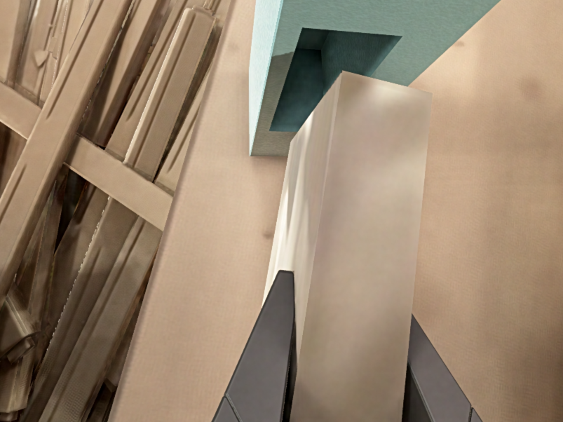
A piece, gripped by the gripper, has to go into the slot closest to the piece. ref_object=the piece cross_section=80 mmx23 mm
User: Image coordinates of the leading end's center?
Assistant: (342, 124)
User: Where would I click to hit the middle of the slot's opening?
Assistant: (317, 96)
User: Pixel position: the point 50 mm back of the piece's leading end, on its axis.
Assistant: (319, 280)
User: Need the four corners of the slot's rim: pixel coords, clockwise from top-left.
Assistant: (302, 27), (402, 36), (325, 132), (268, 131)
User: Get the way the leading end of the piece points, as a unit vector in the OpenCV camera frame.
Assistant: [0.14, -0.96, 0.22]
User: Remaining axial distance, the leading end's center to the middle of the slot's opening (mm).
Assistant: 8 mm
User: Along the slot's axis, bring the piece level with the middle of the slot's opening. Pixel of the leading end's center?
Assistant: (341, 101)
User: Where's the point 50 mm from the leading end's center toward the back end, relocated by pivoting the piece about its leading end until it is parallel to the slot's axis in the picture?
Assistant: (352, 281)
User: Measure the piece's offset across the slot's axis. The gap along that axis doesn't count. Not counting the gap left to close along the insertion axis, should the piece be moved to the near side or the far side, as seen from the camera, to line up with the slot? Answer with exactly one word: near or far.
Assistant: near
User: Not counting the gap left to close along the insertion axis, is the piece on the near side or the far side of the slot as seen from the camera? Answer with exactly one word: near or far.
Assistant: far
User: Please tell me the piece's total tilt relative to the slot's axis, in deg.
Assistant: 11°
